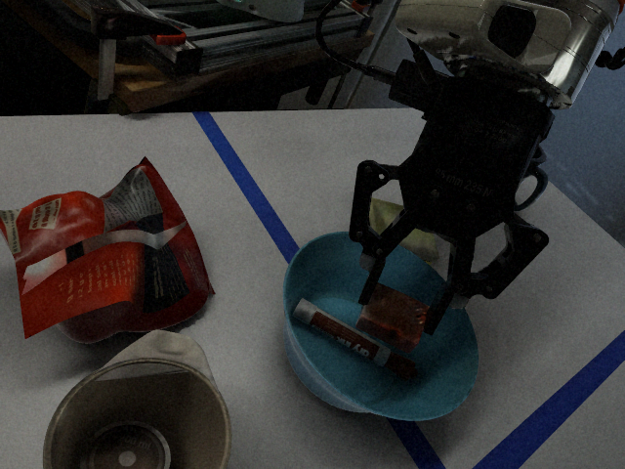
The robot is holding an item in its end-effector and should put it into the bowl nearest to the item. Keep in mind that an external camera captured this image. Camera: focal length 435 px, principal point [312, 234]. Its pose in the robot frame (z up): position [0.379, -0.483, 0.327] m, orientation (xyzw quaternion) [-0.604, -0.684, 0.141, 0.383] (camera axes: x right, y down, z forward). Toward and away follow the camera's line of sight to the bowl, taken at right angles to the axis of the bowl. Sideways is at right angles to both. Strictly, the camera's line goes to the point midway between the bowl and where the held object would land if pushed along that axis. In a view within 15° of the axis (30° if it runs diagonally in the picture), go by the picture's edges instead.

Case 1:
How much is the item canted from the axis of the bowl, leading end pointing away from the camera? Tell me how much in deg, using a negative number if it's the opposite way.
-1
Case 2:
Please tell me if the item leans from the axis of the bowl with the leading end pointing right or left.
right
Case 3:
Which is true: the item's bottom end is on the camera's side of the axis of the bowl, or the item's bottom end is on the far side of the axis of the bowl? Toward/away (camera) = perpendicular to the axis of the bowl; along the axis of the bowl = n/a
camera's side
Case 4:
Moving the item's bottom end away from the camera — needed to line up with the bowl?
yes
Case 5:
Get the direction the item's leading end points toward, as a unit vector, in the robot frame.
[0.08, 0.07, -0.99]
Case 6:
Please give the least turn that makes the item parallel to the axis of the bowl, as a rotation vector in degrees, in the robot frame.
[-4, 5, 0]
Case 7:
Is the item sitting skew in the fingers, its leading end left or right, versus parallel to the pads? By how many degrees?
left, 2°
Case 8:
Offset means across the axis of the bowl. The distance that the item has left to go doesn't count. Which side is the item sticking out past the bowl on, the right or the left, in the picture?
right
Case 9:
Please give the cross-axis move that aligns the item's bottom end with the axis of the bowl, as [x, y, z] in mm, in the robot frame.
[-15.1, 0.8, 0.0]
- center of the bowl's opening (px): [384, 311]
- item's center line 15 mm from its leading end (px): [397, 310]
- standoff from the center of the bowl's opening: 6 mm
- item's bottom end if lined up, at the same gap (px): [388, 306]
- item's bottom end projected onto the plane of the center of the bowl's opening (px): [386, 326]
